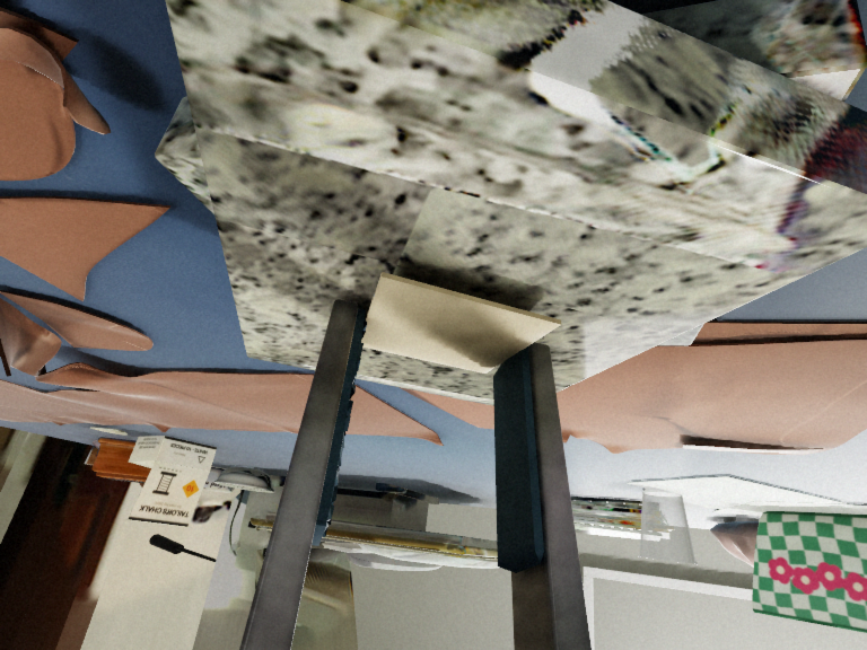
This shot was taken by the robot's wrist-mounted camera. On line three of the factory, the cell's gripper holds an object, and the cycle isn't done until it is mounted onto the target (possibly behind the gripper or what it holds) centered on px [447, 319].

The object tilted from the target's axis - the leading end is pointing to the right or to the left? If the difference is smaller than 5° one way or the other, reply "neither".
neither
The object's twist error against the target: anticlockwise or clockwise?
The twist error is anticlockwise.
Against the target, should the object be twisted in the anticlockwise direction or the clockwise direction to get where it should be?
clockwise
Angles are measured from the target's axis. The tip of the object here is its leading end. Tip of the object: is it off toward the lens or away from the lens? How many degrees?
Toward the lens, 3°
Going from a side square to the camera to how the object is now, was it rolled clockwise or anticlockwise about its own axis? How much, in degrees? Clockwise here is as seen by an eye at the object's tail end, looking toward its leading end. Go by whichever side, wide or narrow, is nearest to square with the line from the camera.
13° clockwise
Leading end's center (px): x=446, y=325
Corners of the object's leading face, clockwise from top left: x=384, y=267, x=565, y=309, x=485, y=363, x=359, y=337
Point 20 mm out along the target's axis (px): x=438, y=391
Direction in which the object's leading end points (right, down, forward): [0.13, -0.93, 0.35]
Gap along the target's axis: 2.3 mm
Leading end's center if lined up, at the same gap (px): x=446, y=327
